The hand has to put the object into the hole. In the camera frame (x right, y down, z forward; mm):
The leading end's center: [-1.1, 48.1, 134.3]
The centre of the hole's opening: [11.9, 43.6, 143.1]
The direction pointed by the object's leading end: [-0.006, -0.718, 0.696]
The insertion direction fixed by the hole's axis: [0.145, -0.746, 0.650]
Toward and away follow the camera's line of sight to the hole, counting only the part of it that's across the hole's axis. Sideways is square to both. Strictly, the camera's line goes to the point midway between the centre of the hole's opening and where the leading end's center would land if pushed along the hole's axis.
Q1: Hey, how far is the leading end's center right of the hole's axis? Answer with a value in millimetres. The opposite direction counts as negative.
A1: -11.7
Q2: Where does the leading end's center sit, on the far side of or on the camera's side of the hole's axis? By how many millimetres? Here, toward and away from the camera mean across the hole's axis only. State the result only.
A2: Camera's side, 3.4 mm
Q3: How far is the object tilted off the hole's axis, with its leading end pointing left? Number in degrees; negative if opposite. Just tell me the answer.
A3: 9
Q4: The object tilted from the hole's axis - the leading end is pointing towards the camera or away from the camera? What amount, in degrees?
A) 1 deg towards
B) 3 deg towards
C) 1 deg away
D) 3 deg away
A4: D
